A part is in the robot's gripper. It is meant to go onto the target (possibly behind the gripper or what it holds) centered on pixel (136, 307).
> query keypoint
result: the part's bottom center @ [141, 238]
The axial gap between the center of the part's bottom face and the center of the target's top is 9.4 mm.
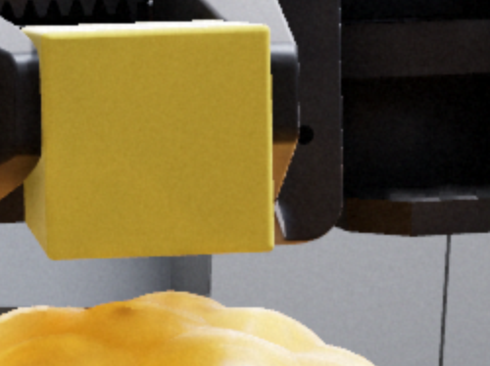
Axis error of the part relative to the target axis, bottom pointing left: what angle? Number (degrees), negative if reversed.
-3
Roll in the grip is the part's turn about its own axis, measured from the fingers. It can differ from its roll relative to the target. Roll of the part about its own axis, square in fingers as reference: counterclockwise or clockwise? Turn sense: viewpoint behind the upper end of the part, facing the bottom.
Clockwise
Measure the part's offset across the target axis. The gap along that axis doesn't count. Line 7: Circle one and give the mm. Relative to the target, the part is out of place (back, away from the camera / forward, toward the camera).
Forward, toward the camera, 3 mm
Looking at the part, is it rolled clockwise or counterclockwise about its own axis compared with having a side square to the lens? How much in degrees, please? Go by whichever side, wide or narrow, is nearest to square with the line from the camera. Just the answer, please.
Counterclockwise, 10 degrees
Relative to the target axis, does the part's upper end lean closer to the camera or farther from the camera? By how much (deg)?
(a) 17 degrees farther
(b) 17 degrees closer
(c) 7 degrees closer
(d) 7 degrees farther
d
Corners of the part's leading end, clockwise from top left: [24, 225], [222, 218], [275, 252], [47, 261]
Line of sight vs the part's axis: 80 degrees
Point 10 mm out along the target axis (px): [138, 226]
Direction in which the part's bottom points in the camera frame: [0.03, 1.00, 0.06]
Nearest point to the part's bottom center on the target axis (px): [138, 231]
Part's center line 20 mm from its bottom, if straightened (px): [145, 68]
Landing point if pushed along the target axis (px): [139, 315]
